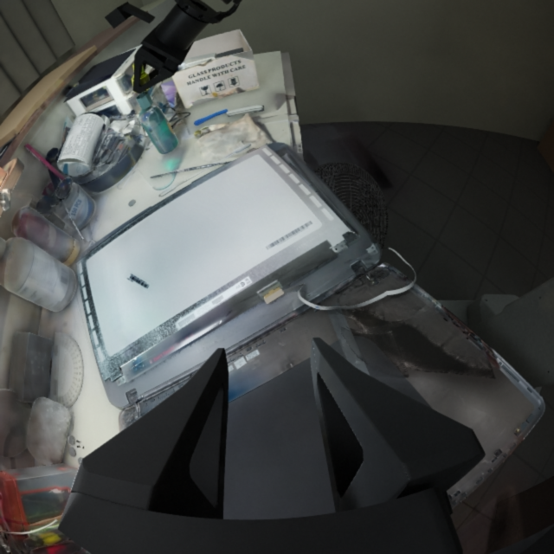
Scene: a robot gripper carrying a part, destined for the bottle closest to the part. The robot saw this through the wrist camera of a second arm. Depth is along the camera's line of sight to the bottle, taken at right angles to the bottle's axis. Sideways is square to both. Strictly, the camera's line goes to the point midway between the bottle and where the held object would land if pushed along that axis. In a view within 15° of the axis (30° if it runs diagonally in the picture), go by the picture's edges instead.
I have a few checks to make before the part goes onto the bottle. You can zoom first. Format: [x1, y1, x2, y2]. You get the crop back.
[100, 40, 200, 140]
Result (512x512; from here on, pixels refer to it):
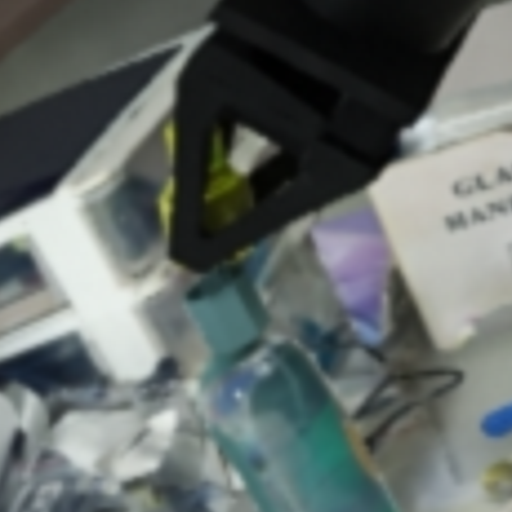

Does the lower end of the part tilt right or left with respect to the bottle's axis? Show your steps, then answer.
Lower end at (215, 250)
10 mm back along its center line: (210, 225)
If it were straight, that would be at (203, 226)
The difference has a component of 7.2 px right
At about 3.23 px/mm, that's 7.2 / 3.23 = 2.2 mm
Its rear end leans asin(2.2 / 10) = 13° that way, so its lower end points left
Answer: Left
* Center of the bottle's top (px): (213, 283)
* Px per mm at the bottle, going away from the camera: 1.0
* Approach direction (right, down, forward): [0.12, 0.38, 0.92]
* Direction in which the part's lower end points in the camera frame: [-0.14, 0.38, 0.91]
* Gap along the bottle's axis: 10.2 mm
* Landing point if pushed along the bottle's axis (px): (228, 274)
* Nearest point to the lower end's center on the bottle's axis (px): (200, 259)
